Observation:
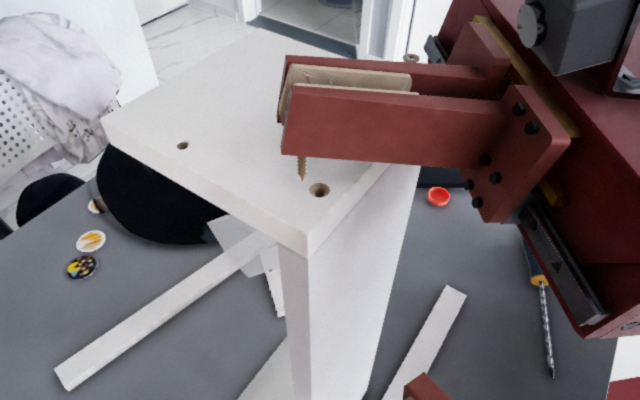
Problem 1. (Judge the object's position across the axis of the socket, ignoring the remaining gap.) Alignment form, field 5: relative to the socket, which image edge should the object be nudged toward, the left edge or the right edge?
Right edge
